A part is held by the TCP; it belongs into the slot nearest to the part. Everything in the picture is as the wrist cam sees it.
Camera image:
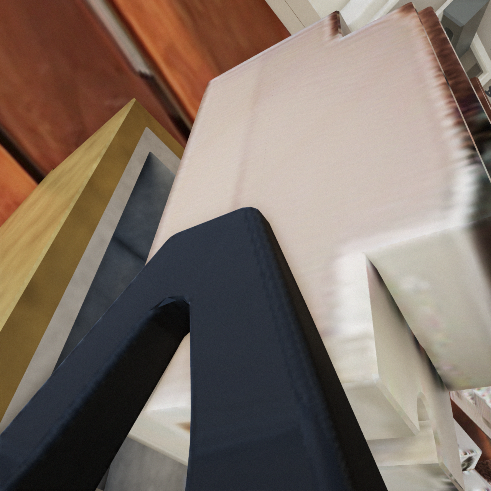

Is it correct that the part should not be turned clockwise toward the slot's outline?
No
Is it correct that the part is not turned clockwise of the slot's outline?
Yes
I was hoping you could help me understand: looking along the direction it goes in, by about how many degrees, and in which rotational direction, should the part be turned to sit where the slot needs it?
3° clockwise
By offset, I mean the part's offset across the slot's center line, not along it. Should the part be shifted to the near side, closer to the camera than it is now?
No
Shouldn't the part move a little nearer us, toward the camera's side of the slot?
No
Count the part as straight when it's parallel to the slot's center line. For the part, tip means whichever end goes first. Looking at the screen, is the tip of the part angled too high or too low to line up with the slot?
Too high
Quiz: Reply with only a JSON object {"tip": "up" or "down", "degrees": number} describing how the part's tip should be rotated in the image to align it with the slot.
{"tip": "down", "degrees": 9}
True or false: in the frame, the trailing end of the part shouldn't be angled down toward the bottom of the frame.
True
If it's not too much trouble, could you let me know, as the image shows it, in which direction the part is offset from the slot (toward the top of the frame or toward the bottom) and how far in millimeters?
Toward the top of the frame, 3.1 mm
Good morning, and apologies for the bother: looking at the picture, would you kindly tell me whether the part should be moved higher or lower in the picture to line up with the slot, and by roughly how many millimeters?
Lower, by 3.1 mm
